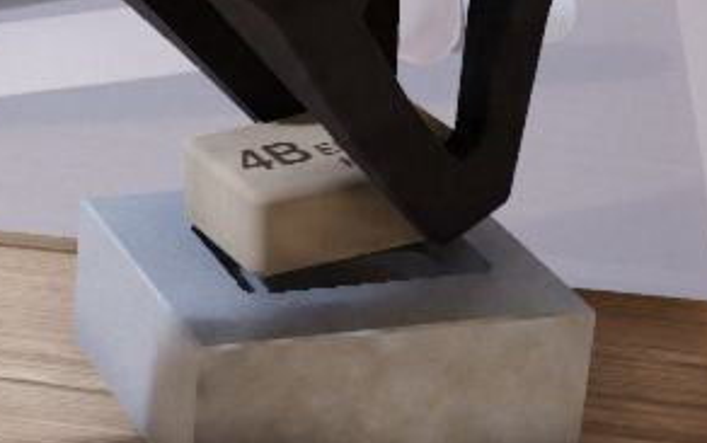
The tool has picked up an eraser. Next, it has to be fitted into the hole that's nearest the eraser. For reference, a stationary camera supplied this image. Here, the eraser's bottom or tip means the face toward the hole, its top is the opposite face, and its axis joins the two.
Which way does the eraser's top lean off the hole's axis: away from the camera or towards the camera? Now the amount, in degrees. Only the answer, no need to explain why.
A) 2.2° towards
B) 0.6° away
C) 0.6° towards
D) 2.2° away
A
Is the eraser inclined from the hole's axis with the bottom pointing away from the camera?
Yes
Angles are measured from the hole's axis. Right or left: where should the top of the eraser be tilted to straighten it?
right
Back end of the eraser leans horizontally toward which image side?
Left
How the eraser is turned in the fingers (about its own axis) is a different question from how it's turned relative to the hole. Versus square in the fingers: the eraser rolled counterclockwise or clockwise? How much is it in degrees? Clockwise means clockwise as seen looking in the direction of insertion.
Clockwise, 9.7°
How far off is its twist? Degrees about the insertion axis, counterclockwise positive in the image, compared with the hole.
+6.5
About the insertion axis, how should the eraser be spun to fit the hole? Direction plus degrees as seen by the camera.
CW 6.5°
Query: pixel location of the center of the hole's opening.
(340, 246)
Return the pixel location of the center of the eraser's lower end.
(329, 224)
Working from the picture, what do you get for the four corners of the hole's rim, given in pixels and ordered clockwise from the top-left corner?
(186, 223), (426, 202), (498, 271), (247, 295)
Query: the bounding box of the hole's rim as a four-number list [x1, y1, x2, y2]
[186, 202, 498, 295]
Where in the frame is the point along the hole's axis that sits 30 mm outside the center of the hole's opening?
(357, 61)
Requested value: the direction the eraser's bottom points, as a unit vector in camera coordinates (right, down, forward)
[0.04, 0.90, 0.42]
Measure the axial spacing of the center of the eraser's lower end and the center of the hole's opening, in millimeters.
2.7 mm
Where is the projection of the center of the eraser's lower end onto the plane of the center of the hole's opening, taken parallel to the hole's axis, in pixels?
(328, 240)
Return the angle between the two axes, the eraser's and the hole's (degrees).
4.4°
